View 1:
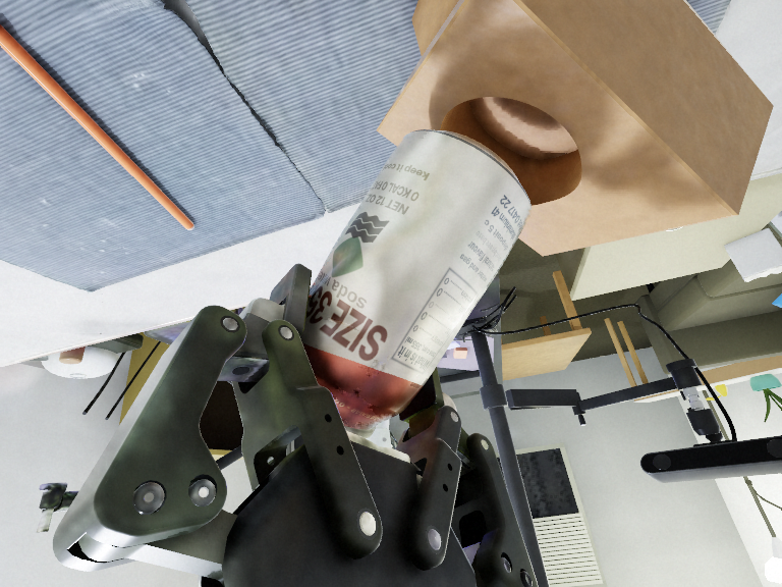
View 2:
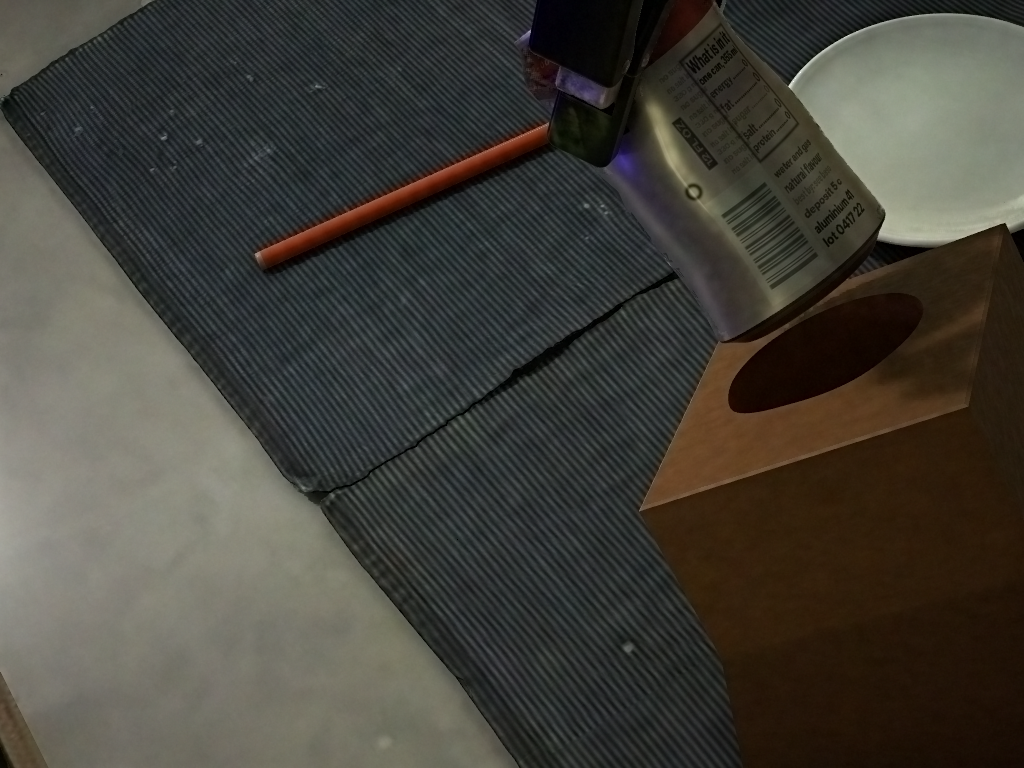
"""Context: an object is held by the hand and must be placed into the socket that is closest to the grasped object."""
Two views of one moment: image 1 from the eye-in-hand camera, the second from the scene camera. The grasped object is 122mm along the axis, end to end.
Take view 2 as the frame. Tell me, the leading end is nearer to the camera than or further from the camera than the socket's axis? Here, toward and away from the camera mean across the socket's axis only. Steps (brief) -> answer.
View 2: leading end at (809, 290), socket at (821, 352)
View 1: leading end at (474, 171), socket at (506, 160)
Let g be the gap along the axis, d the offset away from view 2's camera, and s the offset to the right in view 2
s ≈ 5.6 mm
In view 2 it looks 19.6 mm out along the axis: 0.94 g + 0.35 d = 19.6
In view 1 it looks -10.5 mm across the axis (right is positive): -1.0 d + 0.04 s = -10.5
Solving: g = 16.9 mm, d = 10.7 mm
So: further

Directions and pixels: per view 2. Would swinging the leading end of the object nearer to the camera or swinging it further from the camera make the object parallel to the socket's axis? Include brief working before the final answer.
If it were straight, the object would be seen about 71° from end-on
It's seen about 78° from end-on
Its rear end leans 78 - 71 = 7° further from the camera, so its leading end points nearer to the camera
So: further

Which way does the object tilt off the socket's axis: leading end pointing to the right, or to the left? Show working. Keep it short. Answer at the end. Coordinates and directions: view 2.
Leading end at (809, 290)
50 mm back along its center line: (715, 170)
If it were straight, that would be at (742, 157)
The difference has a component of 30.0 px to the left
At about 3.16 px/mm, that's 30.0 / 3.16 = 9.5 mm
Its rear end leans asin(9.5 / 50) = 11° that way, so its leading end points to the right
So: right
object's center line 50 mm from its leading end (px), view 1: (412, 263)
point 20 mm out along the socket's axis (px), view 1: (489, 193)
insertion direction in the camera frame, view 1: [0.46, -0.86, 0.22]
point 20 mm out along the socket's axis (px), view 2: (794, 299)
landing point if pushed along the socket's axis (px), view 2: (831, 334)
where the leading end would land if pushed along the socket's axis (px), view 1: (489, 143)

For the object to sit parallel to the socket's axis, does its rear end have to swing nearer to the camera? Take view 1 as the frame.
yes

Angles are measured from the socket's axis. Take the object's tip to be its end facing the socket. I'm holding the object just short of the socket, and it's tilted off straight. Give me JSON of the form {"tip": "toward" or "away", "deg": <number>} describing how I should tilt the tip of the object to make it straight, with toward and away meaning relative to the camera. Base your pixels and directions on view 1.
{"tip": "away", "deg": 11}
